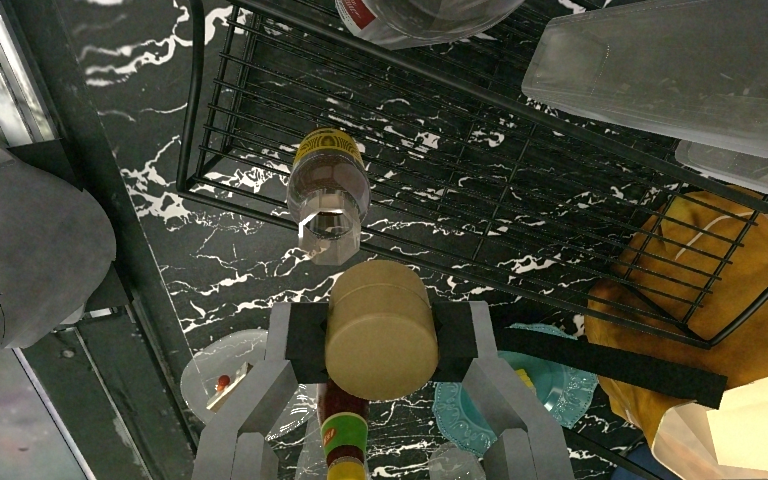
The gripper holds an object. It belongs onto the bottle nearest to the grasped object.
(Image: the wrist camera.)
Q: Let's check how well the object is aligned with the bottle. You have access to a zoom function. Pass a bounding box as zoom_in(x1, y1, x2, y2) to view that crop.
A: zoom_in(260, 140, 520, 400)
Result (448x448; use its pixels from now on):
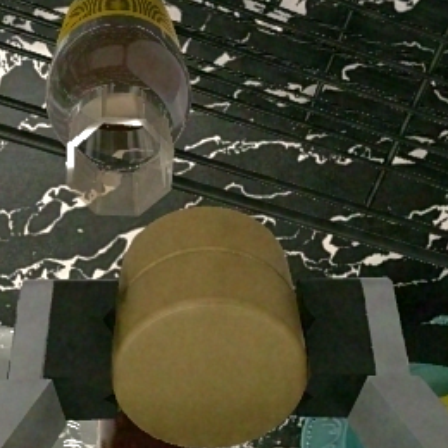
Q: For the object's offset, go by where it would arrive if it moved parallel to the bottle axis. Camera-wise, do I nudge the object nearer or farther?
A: nearer
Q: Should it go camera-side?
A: Yes.
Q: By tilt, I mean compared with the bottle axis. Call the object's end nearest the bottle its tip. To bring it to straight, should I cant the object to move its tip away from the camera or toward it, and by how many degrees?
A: Tip away from the camera, 5.3°
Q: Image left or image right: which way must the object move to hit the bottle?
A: Image left
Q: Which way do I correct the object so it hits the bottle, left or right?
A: left
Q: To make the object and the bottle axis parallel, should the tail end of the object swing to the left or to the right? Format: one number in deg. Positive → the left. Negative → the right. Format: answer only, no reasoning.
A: -4.5
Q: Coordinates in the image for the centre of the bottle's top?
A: [120, 167]
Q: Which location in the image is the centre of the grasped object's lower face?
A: [204, 276]
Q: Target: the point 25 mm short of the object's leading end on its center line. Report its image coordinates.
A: [210, 375]
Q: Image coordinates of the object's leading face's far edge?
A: [211, 342]
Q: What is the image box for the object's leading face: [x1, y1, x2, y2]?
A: [120, 204, 288, 342]
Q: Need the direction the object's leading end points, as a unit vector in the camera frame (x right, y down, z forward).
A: [-0.04, -0.46, 0.89]
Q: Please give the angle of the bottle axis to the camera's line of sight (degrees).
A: 21.4°
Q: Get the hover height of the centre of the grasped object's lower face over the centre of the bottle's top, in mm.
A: 36.5 mm
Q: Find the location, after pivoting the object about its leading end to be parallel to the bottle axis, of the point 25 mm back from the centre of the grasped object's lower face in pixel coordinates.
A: [222, 361]
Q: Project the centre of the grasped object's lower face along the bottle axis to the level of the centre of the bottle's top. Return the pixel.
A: [187, 194]
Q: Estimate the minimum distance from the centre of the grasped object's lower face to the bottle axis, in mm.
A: 15.9 mm
